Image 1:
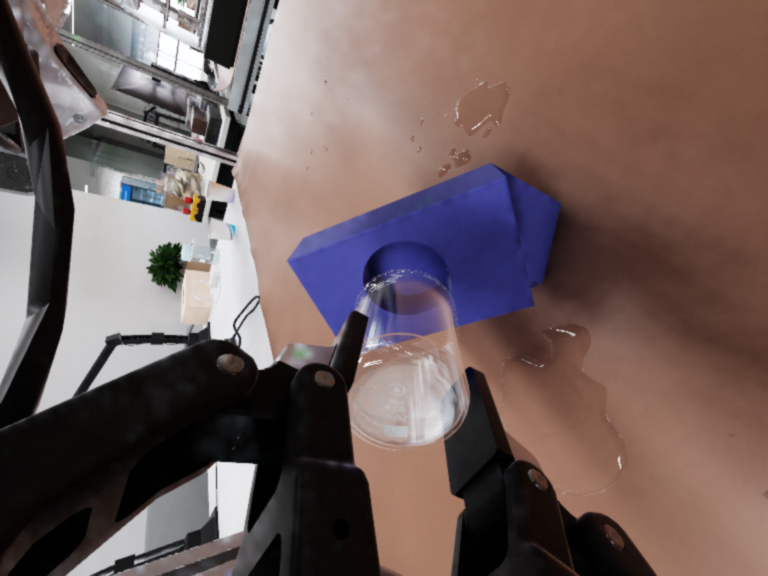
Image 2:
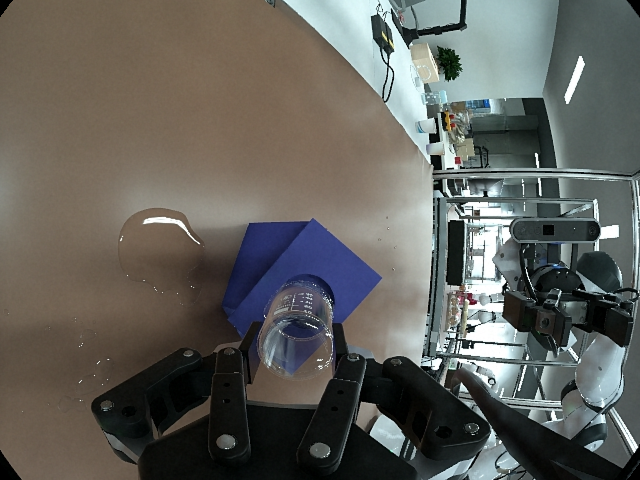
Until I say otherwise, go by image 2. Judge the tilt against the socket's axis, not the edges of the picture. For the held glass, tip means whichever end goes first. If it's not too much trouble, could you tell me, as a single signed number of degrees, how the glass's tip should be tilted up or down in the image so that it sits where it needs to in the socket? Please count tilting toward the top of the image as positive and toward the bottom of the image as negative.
-8°

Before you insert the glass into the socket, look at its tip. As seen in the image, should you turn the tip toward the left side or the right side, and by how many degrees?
The right side, 4 degrees
